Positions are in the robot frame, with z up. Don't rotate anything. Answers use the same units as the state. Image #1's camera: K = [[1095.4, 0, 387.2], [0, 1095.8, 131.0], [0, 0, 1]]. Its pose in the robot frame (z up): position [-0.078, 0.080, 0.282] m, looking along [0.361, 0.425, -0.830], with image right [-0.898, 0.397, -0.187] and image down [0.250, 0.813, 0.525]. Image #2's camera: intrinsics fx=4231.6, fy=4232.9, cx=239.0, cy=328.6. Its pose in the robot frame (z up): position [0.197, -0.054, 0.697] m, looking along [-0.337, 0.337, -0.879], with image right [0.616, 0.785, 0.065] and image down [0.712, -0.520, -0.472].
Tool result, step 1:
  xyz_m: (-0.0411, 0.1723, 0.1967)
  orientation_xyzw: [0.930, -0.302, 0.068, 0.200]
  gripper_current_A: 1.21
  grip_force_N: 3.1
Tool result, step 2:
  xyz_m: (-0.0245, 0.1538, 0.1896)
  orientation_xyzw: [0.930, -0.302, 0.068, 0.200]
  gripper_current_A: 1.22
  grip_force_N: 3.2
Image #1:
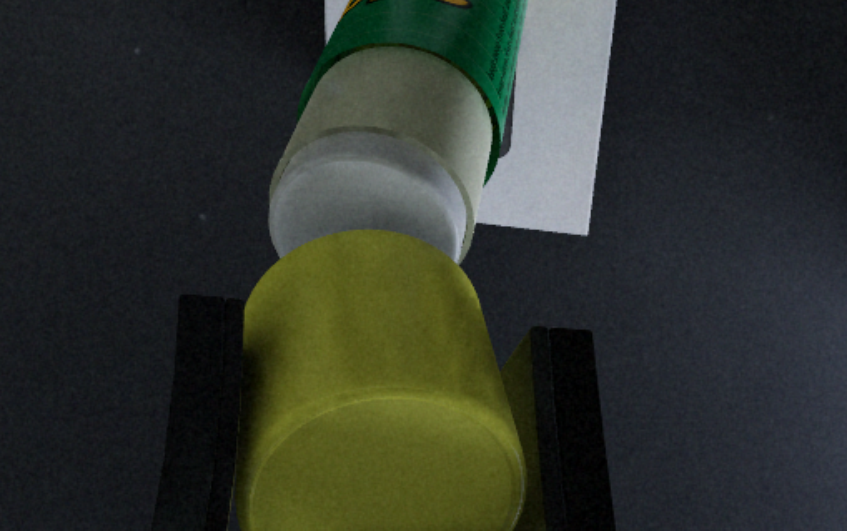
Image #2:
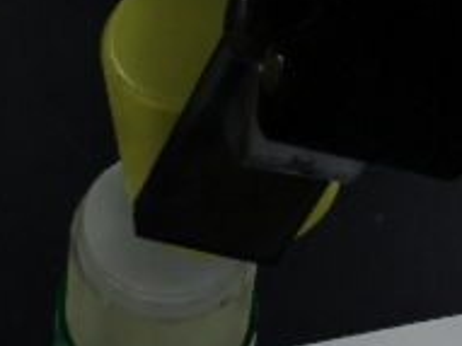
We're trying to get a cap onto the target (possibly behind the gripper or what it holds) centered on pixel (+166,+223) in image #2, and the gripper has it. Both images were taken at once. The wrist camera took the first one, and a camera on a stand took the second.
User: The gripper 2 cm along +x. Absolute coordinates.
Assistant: (-0.0045, 0.1538, 0.1896)
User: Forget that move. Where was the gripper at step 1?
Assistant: (-0.0411, 0.1723, 0.1967)
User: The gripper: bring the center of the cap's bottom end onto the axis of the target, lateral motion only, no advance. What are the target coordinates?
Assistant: (-0.0273, 0.1443, 0.1896)
